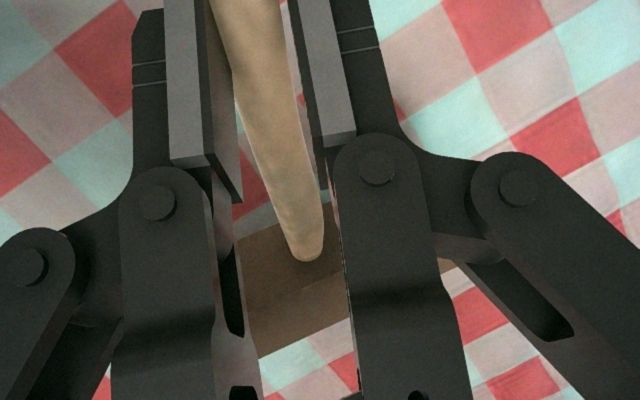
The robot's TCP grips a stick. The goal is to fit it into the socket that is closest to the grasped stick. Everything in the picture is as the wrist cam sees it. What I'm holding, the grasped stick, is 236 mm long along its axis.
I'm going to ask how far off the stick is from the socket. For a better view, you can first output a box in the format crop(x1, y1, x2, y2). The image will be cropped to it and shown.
crop(230, 170, 400, 340)
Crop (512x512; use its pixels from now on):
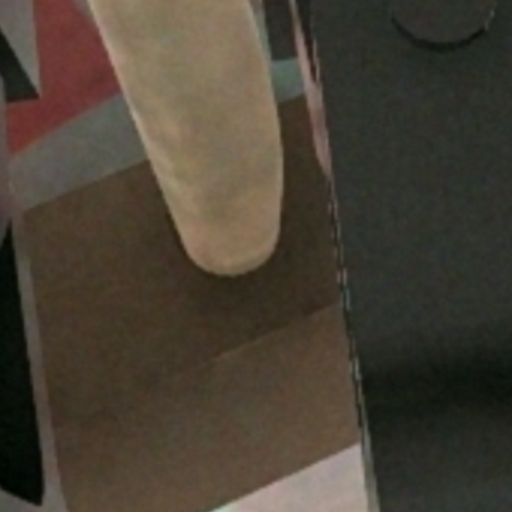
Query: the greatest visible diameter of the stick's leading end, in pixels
99 px
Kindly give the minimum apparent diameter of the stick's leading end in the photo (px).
90 px
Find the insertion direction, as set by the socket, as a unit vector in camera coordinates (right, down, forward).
[0.07, 0.54, 0.84]
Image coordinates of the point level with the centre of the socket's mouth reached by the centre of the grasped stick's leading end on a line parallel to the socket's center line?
(235, 253)
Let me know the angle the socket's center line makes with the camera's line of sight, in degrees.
29 degrees
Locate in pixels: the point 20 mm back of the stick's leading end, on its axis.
(216, 162)
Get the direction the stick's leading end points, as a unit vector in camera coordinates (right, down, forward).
[0.06, 0.47, 0.88]
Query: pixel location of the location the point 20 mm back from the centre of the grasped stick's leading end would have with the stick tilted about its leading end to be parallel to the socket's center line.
(216, 151)
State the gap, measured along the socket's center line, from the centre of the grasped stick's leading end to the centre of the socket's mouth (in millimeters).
7 mm
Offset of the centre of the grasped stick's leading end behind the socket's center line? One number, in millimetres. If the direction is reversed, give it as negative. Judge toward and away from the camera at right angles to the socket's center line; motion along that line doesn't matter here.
-6
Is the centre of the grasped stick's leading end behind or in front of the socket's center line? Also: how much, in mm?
In front, 6 mm
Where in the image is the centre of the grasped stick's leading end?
(230, 230)
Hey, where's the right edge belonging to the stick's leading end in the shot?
(279, 221)
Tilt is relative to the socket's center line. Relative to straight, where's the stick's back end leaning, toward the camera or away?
It's leaning toward the camera.
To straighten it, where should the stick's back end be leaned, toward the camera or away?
It should be leaned away from the camera.
